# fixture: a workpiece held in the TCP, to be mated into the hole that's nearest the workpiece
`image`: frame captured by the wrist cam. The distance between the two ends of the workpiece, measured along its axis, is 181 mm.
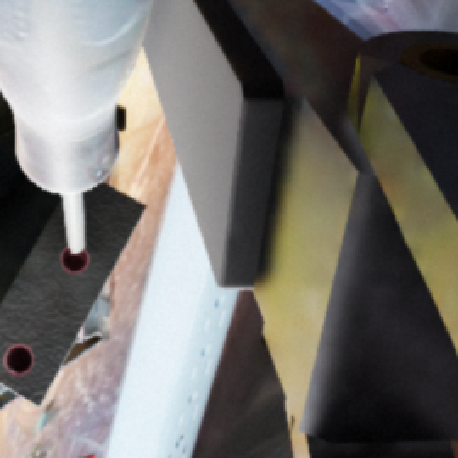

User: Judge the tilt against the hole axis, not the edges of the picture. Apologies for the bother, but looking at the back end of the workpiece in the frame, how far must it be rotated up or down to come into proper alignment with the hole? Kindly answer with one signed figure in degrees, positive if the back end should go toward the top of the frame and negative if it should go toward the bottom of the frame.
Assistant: -8°

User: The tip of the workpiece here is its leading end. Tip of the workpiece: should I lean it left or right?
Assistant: Left.

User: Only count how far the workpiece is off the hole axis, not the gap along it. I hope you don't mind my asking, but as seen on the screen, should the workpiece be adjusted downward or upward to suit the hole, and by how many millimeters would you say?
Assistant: Downward, 2 mm

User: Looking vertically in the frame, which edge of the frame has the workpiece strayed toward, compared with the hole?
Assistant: The top edge
